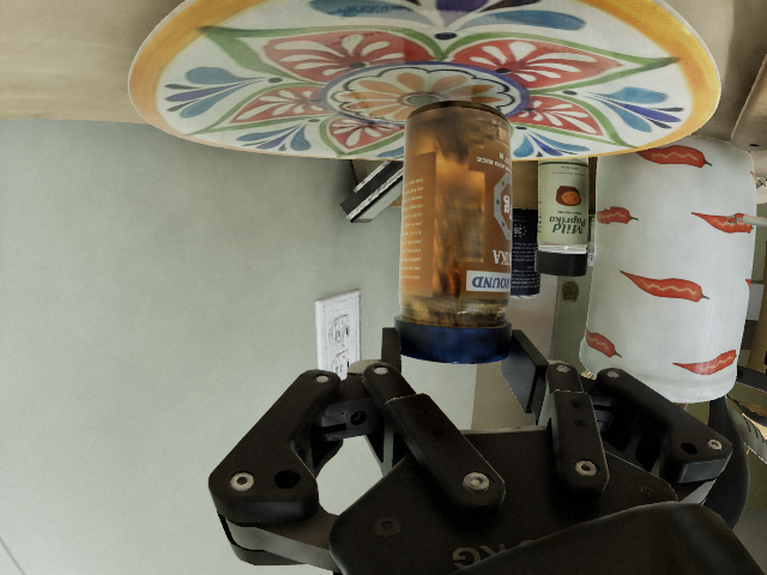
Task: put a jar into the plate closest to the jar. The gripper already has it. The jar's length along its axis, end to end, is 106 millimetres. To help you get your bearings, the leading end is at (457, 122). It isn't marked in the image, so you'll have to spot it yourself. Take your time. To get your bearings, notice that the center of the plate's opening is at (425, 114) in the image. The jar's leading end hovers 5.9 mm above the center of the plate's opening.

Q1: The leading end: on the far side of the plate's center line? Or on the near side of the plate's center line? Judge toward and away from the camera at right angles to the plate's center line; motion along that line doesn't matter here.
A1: near side

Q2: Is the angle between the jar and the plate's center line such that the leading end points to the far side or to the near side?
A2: far side

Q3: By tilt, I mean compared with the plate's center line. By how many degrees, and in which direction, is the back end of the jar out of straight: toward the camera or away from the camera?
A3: 9°, toward the camera

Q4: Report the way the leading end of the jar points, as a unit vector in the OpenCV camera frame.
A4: [0.05, -1.00, -0.03]

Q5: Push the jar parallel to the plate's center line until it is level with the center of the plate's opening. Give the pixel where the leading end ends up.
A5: (457, 110)

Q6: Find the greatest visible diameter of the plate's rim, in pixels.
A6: 413 px

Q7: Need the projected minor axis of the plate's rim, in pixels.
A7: 135 px

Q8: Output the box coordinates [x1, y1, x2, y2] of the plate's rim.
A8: [218, 15, 630, 149]

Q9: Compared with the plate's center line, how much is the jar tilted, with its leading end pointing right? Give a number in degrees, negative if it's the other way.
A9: 1

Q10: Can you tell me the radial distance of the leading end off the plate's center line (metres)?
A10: 0.0176 m
